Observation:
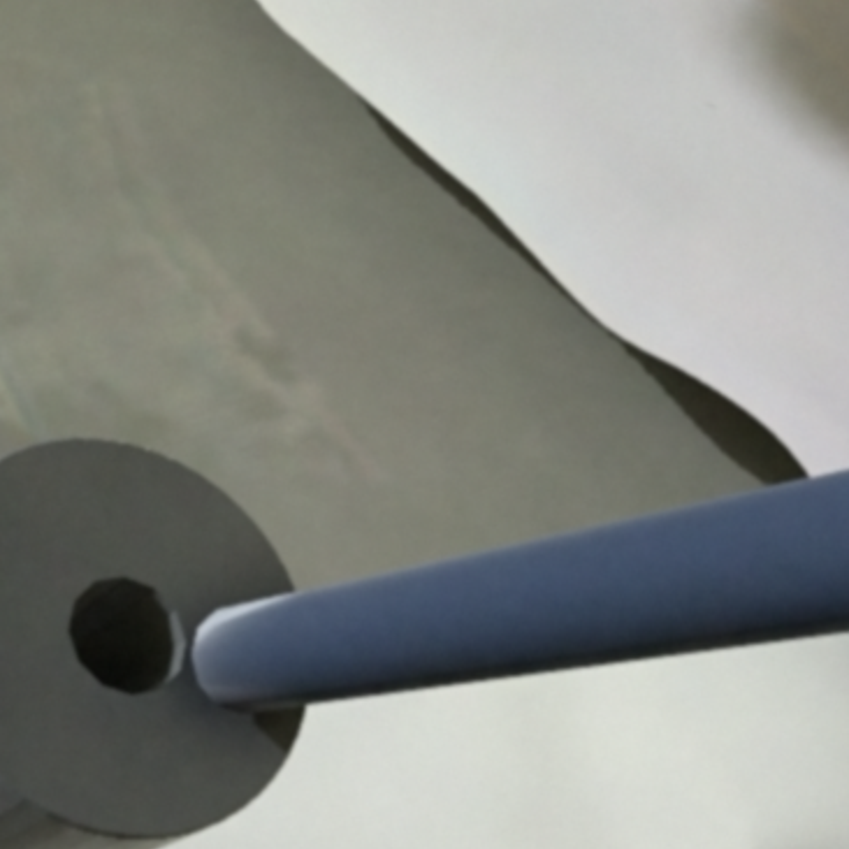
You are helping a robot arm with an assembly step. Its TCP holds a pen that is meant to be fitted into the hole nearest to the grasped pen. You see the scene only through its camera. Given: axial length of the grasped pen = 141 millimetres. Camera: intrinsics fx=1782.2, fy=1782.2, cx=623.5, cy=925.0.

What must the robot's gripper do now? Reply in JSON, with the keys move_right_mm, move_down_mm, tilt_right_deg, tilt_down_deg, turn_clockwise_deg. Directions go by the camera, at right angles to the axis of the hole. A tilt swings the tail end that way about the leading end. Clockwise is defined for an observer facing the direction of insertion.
{"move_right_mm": -8.5, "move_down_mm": -0.9, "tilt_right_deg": -5, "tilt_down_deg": -9, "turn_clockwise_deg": 0}
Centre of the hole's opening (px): (128, 635)
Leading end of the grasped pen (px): (234, 661)
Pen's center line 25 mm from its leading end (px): (410, 629)
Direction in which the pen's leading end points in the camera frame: [-0.67, -0.02, 0.74]
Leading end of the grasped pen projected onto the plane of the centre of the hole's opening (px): (226, 666)
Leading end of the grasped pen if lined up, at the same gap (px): (135, 630)
